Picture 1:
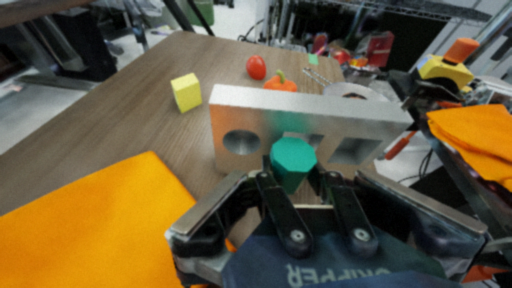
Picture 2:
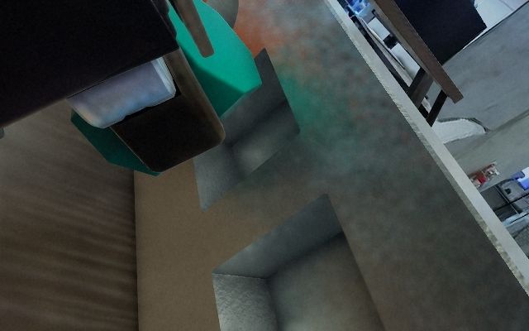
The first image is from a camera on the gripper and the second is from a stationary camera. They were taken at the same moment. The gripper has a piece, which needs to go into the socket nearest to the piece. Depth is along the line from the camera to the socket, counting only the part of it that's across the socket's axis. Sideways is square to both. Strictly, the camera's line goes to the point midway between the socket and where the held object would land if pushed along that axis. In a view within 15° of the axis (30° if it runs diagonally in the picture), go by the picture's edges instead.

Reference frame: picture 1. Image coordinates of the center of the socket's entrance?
[298, 147]
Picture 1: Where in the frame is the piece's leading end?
[286, 150]
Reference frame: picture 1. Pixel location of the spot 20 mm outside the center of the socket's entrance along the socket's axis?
[301, 164]
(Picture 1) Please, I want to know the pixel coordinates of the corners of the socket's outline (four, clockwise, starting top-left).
[284, 131], [324, 135], [309, 161], [275, 158]
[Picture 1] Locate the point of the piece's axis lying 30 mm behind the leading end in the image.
[289, 177]
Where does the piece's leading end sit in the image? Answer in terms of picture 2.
[214, 108]
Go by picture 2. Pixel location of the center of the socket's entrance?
[233, 129]
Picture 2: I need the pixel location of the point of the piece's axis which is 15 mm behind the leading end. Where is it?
[176, 89]
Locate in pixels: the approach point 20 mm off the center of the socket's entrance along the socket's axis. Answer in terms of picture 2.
[179, 102]
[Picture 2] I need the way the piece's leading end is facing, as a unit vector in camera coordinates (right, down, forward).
[0.67, 0.28, 0.69]
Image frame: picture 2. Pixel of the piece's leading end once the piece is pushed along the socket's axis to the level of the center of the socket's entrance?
[220, 111]
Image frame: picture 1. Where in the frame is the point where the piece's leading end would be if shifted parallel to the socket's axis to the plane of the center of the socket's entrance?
[285, 149]
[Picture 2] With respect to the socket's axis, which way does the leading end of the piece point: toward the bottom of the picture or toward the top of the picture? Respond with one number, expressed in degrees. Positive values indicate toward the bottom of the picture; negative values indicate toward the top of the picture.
0
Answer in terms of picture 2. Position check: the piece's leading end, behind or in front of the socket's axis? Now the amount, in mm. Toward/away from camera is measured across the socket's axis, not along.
Behind, 11.6 mm
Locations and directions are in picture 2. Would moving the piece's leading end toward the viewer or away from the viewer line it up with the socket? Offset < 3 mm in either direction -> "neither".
Toward
